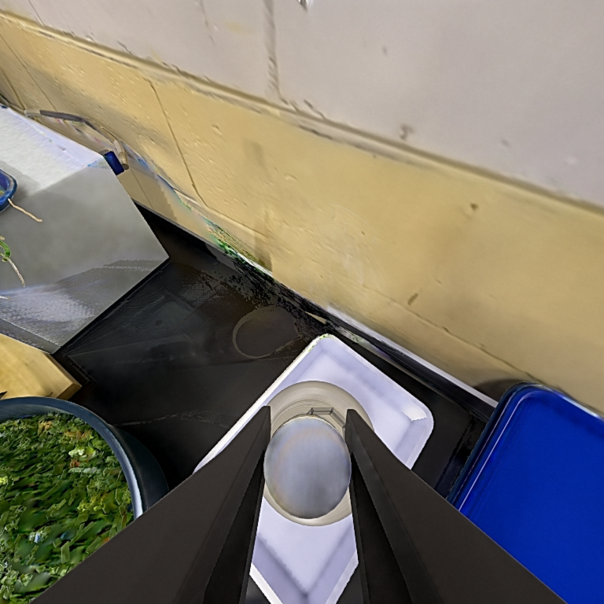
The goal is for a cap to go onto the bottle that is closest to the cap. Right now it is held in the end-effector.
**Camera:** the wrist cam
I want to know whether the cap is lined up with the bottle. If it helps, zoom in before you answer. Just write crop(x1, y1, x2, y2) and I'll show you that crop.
crop(170, 360, 380, 570)
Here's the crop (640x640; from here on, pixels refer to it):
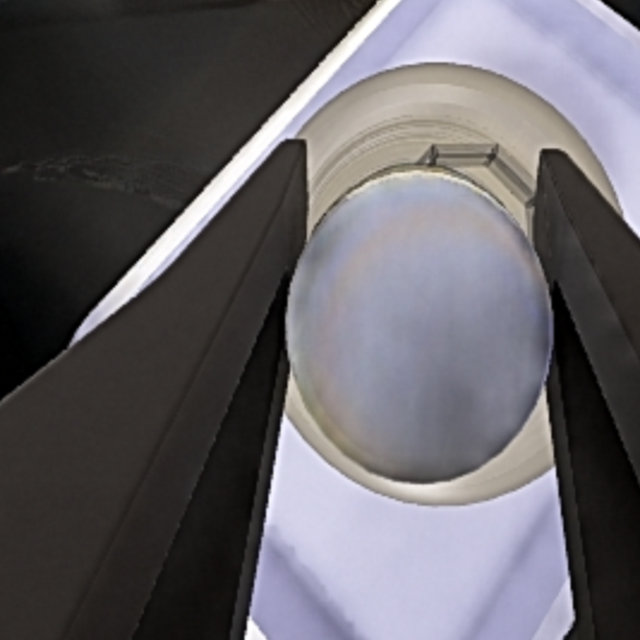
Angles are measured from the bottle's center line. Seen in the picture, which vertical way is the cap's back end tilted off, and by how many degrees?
Down, 4°
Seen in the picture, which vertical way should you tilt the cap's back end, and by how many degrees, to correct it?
Up, 4°
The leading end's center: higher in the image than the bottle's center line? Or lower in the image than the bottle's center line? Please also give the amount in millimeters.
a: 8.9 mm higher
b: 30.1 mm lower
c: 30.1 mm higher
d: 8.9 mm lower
d
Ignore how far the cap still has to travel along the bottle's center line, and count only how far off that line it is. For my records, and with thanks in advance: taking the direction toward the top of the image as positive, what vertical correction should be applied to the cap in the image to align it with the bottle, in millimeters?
+8.9 mm
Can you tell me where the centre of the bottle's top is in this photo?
(469, 231)
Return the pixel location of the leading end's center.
(417, 303)
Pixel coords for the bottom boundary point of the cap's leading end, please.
(419, 461)
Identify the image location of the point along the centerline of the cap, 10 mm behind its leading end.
(418, 310)
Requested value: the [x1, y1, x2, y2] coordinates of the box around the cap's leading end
[292, 167, 543, 459]
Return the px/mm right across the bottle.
6.9
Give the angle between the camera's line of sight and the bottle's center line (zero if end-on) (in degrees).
6
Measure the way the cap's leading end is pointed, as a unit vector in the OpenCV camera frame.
[0.01, 0.45, 0.89]
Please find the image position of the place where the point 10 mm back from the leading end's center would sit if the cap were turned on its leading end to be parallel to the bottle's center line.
(420, 303)
